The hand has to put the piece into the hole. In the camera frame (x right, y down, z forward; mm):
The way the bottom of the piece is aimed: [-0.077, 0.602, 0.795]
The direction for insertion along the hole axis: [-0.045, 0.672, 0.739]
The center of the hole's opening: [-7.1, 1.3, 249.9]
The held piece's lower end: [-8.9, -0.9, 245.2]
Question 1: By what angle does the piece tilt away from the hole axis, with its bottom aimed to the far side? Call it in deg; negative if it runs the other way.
+5
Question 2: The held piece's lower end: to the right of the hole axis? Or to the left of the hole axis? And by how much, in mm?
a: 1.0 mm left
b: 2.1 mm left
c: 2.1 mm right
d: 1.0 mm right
b
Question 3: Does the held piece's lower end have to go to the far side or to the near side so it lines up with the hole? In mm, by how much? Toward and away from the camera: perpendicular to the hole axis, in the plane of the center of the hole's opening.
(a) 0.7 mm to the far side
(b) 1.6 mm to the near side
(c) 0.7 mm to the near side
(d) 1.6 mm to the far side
d
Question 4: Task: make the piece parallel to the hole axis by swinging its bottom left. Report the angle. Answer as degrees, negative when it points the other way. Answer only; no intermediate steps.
-2
